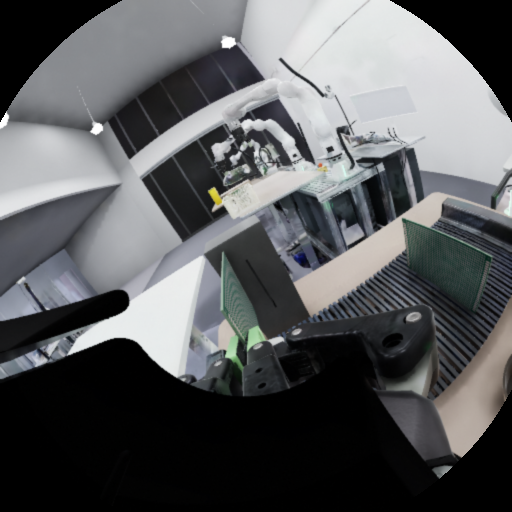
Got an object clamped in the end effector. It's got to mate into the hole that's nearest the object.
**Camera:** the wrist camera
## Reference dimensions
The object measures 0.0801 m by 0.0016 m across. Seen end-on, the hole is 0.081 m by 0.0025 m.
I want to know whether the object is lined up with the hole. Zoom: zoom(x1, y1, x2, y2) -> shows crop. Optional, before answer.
zoom(140, 190, 320, 370)
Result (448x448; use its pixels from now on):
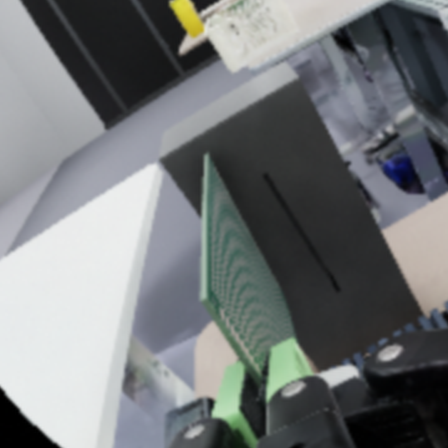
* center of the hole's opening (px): (305, 238)
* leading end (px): (246, 230)
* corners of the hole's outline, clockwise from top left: (262, 175), (266, 172), (341, 290), (337, 292)
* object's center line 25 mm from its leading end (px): (250, 253)
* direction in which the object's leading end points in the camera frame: [-0.15, -0.27, 0.95]
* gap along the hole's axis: 6.3 mm

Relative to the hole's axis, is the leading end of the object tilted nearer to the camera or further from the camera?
further

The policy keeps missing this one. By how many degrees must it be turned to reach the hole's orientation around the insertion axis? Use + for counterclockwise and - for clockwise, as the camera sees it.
5°

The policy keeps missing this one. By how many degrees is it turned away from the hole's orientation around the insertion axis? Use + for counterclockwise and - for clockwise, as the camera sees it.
-5°

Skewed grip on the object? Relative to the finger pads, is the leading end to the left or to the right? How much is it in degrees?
2° right

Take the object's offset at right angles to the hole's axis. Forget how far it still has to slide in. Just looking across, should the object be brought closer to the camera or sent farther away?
farther away

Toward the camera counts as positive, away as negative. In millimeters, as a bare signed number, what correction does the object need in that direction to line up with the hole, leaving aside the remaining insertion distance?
-17.5
